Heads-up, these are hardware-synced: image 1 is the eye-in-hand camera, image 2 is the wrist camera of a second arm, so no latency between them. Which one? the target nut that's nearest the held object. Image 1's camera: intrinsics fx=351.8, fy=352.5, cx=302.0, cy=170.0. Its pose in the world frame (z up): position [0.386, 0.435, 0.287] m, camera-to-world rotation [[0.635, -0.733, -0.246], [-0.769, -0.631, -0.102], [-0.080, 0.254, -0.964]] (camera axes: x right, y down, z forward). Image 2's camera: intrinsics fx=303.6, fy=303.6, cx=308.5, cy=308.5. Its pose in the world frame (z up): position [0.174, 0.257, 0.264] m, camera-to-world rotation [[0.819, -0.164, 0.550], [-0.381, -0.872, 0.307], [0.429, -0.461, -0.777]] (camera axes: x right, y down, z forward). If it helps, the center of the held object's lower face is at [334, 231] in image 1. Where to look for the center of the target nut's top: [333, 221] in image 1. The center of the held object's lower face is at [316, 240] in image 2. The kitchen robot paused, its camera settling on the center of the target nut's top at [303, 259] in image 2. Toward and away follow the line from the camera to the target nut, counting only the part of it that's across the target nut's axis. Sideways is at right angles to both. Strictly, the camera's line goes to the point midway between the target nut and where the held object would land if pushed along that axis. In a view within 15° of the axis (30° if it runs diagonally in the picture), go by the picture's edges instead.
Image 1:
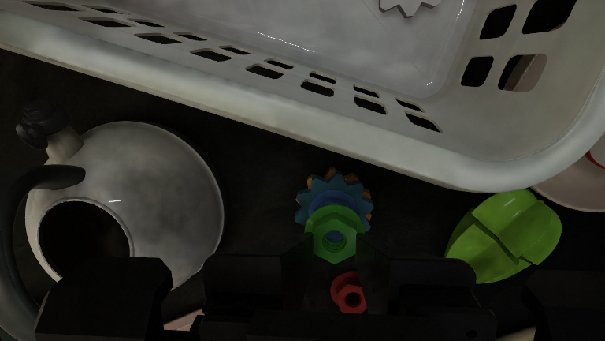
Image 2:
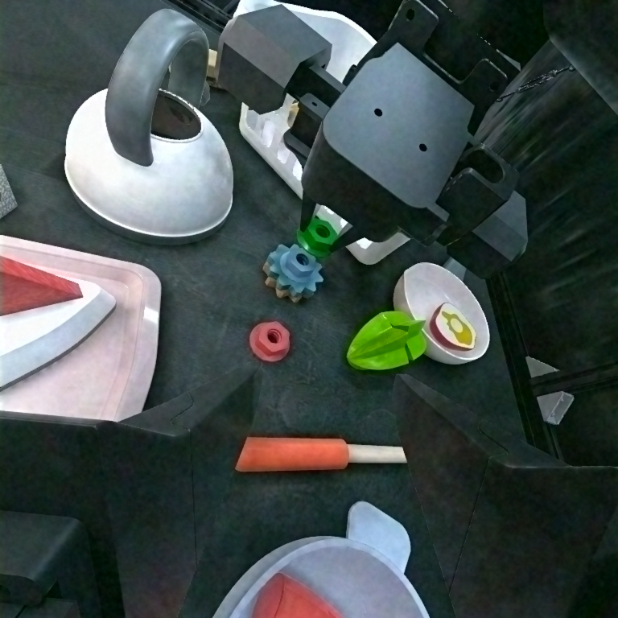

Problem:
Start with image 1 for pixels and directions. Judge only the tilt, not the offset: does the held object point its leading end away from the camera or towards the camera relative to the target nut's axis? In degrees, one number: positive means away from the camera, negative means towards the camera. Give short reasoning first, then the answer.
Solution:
If it were straight, the held object would be seen about 25° from end-on
It's seen about 26° from end-on
Its rear end leans 26 - 25 = 1° away from the camera, so its leading end points towards the camera
Answer: -1
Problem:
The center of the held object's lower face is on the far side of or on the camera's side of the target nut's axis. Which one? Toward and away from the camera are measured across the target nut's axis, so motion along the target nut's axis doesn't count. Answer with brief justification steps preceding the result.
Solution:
Image 1: leading end at [334, 231], target nut at [333, 221]
Image 2: leading end at [316, 240], target nut at [303, 259]
Let g be the gap along the axis, d the offset away from image 1's camera, and s the offset to the right in image 1
s ≈ 0.2 mm
In image 1 it looks 6.0 mm out along the axis: 0.39 g + 0.92 d = 6.0
In image 2 it looks 18.1 mm out along the axis: 0.71 g - 0.7 d + 0.03 s = 18.1
Solving: g = 22.5 mm, d = -3.0 mm
Answer: camera's side
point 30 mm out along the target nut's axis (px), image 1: [334, 242]
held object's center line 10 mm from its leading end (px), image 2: [321, 232]
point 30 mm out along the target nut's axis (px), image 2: [318, 236]
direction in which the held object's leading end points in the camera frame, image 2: [-0.41, 0.45, 0.79]
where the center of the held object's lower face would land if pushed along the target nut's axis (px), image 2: [304, 257]
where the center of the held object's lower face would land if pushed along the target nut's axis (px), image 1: [334, 216]
